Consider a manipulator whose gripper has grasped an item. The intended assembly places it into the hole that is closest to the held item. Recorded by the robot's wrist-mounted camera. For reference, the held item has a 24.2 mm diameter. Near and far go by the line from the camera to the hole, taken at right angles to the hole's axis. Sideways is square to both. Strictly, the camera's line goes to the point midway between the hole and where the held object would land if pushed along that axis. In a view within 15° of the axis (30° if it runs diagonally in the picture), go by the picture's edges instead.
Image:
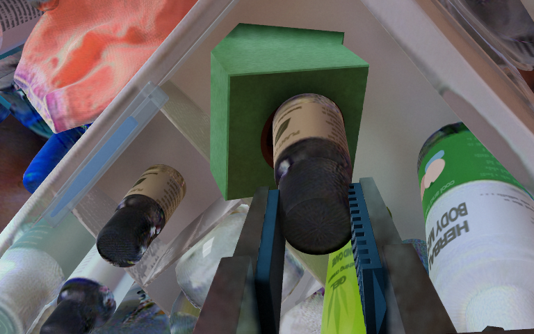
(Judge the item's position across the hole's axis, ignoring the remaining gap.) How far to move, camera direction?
7 mm away from the camera.

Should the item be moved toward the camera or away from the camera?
away from the camera

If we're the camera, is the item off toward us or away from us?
toward us

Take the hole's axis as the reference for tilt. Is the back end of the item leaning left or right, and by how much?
Left, 15.9°

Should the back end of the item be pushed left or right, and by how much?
Right, 15.9°
